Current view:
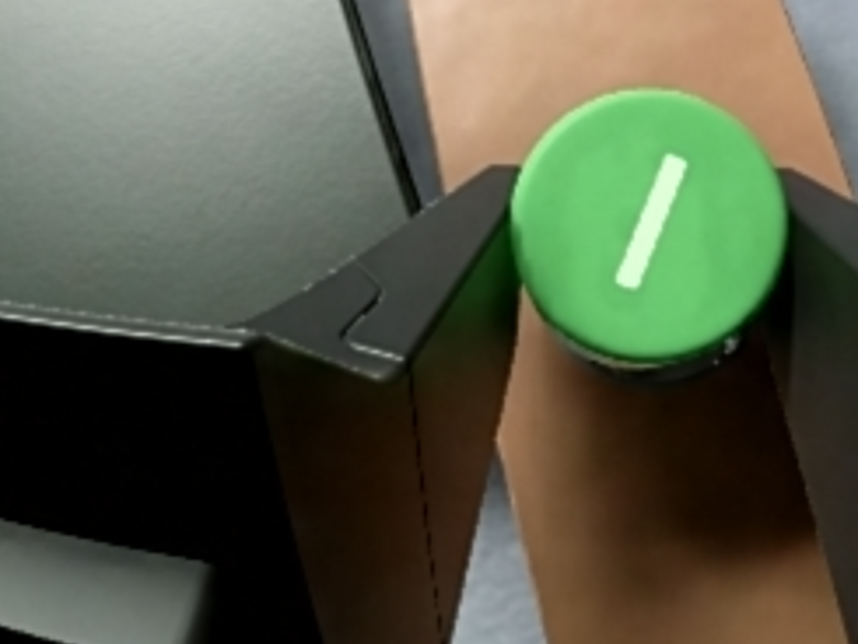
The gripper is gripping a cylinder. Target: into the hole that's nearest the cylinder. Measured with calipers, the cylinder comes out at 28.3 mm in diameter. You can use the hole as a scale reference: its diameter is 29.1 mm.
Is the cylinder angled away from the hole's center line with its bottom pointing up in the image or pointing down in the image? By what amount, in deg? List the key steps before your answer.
Bottom at (634, 259)
20 mm back along its center line: (645, 234)
If it were straight, that would be at (644, 217)
The difference has a component of 16.9 px down in the image
At about 8.87 px/mm, that's 16.9 / 8.87 = 1.9 mm
Its tail end leans asin(1.9 / 20) = 5° that way, so its bottom points up in the image
Answer: 5° up
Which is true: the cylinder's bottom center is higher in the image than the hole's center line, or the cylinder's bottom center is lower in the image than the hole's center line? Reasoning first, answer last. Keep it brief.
Bottom at (634, 259), hole at (654, 272)
Gap along the axis ≈ 3.3 mm
Pushed straight in, it lands at (632, 264)
Its miss has a component of 7.8 px up in the image
Scale that way ≈ 7.32 px/mm
Offset = 7.8 / 7.32 = 1.1 mm
Answer: Higher
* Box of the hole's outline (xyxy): [544, 168, 762, 381]
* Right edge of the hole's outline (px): (762, 269)
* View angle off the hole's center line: 13°
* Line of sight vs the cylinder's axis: 8°
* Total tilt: 5°
